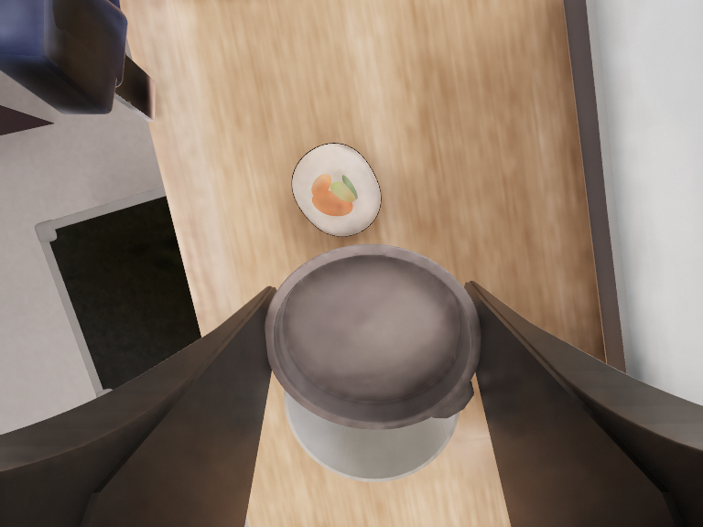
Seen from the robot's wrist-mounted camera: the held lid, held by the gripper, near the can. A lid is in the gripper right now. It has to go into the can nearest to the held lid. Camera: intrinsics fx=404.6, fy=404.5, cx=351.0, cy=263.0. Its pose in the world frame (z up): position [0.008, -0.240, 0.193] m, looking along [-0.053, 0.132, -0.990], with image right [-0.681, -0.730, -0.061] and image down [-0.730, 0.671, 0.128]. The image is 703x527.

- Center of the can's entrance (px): (370, 400)
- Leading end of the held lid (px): (371, 328)
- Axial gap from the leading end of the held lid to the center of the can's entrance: 8 mm
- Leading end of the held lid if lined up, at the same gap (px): (370, 411)
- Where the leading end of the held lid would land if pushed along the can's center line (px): (372, 321)
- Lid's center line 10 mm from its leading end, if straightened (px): (371, 338)
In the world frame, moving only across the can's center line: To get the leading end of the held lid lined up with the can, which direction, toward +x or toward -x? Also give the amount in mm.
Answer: -x, 21 mm
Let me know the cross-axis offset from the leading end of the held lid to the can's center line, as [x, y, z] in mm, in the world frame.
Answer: [-21.0, 19.8, 0.0]
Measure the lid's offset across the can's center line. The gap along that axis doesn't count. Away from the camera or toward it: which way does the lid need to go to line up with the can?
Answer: away
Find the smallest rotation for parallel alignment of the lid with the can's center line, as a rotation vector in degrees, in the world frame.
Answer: [11, 11, 0]
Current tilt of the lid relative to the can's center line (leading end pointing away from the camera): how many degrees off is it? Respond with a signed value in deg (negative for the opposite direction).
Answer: -15.4
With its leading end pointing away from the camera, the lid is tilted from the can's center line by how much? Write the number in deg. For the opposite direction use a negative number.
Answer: -15.4
